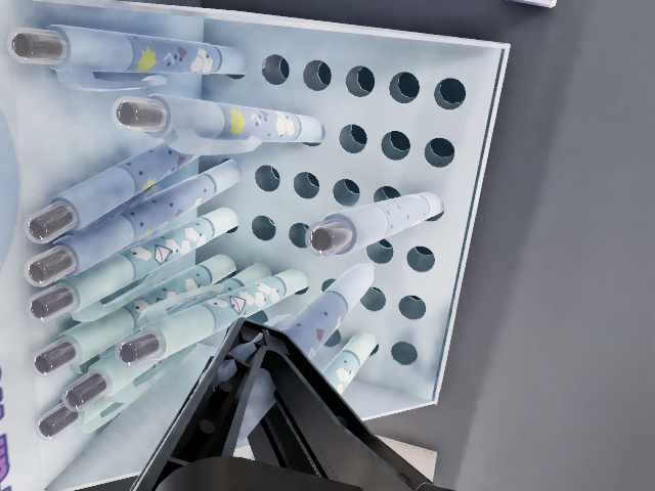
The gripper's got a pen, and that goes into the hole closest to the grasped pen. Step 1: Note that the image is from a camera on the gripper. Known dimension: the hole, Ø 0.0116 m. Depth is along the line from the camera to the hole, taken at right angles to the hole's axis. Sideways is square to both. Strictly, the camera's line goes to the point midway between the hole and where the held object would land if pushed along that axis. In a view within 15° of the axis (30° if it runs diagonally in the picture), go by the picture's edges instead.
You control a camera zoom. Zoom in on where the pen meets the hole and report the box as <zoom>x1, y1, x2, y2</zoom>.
<zoom>320, 200, 430, 310</zoom>
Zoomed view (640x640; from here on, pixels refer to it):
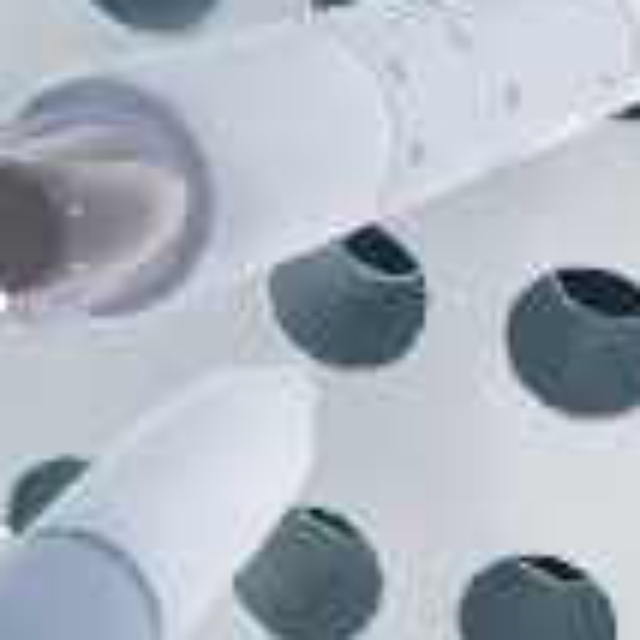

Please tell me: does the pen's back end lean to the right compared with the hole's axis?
No

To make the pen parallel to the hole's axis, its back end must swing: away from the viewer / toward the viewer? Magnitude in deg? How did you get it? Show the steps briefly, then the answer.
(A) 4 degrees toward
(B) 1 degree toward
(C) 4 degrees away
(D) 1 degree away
If it were straight, the pen would be seen about 24° from end-on
It's seen about 20° from end-on
Its back end leans 24 - 20 = 4° toward the viewer, so its leading end points away from the viewer
Answer: C

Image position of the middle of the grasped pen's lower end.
(295, 383)

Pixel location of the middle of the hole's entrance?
(346, 297)

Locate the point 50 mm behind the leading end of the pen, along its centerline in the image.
(69, 619)

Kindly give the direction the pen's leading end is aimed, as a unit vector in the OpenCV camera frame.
[0.31, -0.22, 0.93]

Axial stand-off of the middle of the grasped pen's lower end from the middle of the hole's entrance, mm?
17.9 mm

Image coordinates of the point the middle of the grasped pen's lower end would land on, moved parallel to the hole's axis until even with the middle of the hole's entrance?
(345, 291)
